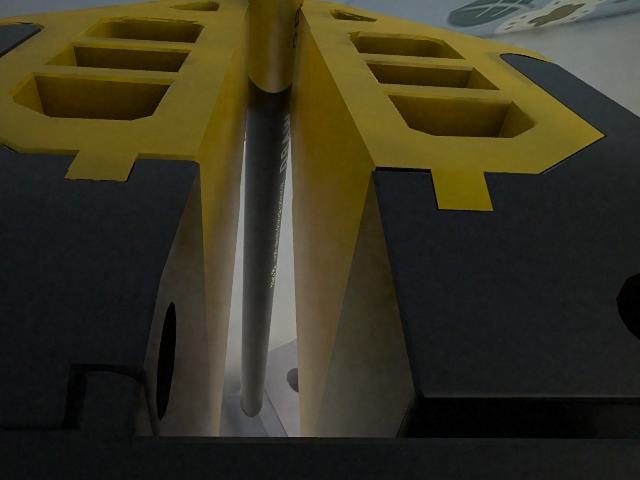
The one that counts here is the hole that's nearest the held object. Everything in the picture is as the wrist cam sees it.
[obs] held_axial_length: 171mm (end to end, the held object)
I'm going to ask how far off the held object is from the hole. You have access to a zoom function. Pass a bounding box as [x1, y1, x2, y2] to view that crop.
[170, 260, 390, 480]
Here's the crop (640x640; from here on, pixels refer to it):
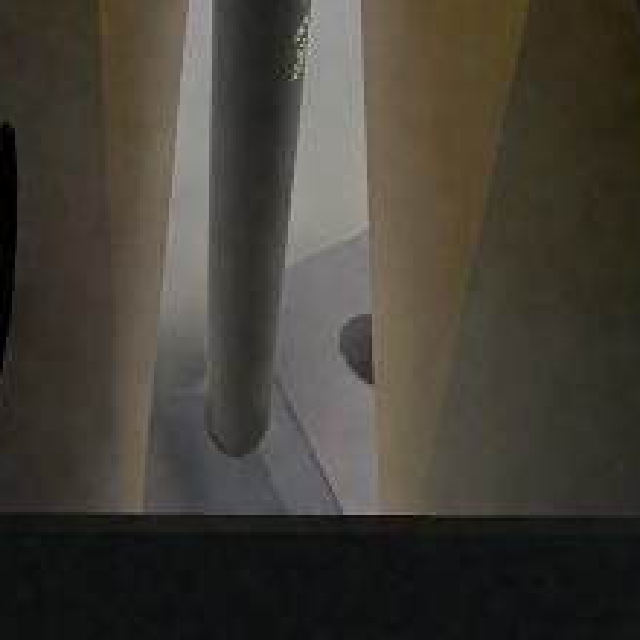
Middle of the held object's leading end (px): [237, 424]
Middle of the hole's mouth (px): [378, 346]
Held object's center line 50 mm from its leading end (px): [247, 246]
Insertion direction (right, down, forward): [-0.10, 0.52, 0.85]
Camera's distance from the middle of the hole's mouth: 24.7 cm
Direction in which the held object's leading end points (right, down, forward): [-0.10, 0.53, 0.84]
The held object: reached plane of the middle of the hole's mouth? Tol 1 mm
No
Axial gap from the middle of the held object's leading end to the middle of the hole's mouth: 8.2 mm
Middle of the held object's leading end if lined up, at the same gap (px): [383, 321]
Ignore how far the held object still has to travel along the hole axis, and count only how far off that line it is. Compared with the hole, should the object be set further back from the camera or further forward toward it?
Further back
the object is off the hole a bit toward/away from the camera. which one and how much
toward, 14.1 mm
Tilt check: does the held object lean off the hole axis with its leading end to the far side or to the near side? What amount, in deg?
0 degrees
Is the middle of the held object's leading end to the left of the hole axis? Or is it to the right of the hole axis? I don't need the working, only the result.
Left
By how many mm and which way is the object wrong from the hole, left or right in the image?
15.1 mm left
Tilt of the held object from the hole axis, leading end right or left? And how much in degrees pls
0 degrees
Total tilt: 0 degrees
